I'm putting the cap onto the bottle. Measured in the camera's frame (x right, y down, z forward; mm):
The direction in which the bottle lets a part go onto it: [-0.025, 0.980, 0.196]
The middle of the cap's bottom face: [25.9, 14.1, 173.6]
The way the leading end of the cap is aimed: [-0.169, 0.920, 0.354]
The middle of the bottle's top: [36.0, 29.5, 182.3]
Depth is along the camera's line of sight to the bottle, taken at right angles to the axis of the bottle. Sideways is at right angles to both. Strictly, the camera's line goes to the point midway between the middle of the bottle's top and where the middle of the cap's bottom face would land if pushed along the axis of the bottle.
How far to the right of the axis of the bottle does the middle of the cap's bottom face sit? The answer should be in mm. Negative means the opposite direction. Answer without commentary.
-9.3
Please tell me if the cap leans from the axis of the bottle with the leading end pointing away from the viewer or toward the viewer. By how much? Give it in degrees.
8° away
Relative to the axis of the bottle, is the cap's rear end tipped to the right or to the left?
right
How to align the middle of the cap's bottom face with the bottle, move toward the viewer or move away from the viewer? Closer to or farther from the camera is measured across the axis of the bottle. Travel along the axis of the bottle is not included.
away
